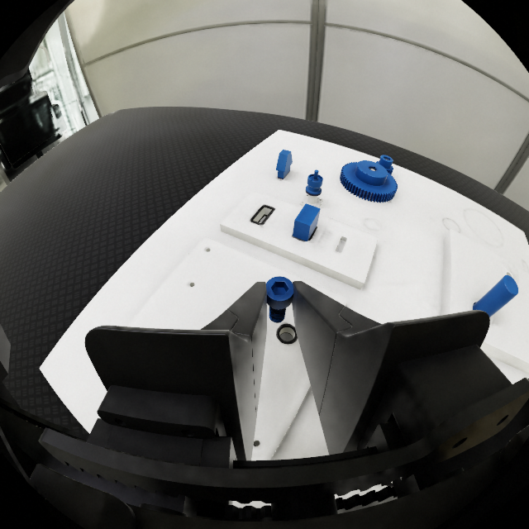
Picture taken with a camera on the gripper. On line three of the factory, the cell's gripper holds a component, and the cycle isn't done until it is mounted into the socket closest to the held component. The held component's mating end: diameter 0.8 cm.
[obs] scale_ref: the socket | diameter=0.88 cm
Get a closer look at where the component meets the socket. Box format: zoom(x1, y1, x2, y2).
zoom(220, 260, 320, 360)
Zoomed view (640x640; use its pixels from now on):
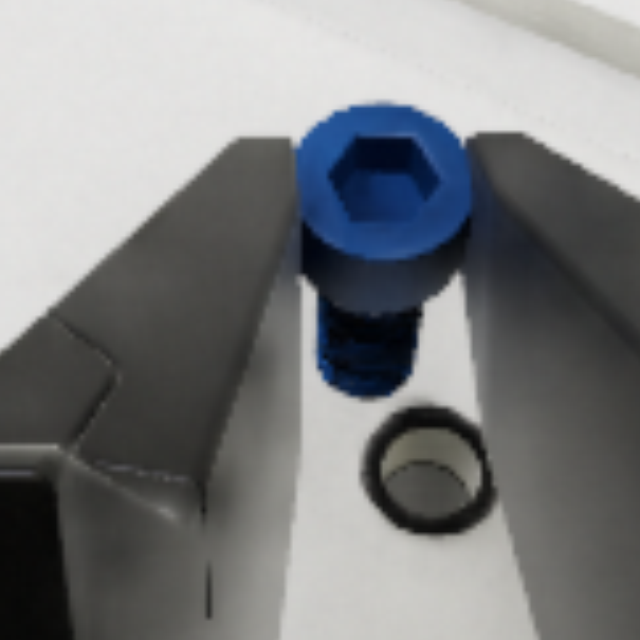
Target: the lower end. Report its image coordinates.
(364, 357)
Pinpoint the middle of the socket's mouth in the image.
(431, 470)
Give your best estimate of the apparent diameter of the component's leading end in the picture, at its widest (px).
100 px
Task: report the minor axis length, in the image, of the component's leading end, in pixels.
90 px
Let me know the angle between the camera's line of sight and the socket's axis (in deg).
22.3°
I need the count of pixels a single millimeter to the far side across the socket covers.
10.4
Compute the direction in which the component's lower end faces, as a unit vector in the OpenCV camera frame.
[0.00, 0.60, 0.80]
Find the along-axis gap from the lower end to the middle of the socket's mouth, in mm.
15 mm
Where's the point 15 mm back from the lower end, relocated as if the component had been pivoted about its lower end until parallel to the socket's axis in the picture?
(374, 268)
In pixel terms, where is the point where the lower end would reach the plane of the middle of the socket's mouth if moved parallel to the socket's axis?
(356, 430)
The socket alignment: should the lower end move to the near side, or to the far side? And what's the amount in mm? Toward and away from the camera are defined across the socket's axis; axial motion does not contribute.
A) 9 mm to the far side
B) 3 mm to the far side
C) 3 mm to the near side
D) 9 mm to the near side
C
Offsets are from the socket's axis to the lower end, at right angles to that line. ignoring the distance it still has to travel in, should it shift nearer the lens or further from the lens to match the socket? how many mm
nearer the lens, 3 mm
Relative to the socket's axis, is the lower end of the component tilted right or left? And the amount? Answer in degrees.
right, 0.1°
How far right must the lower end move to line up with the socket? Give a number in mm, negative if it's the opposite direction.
7
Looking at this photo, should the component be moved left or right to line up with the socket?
It should be moved right.
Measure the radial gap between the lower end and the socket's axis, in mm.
8 mm
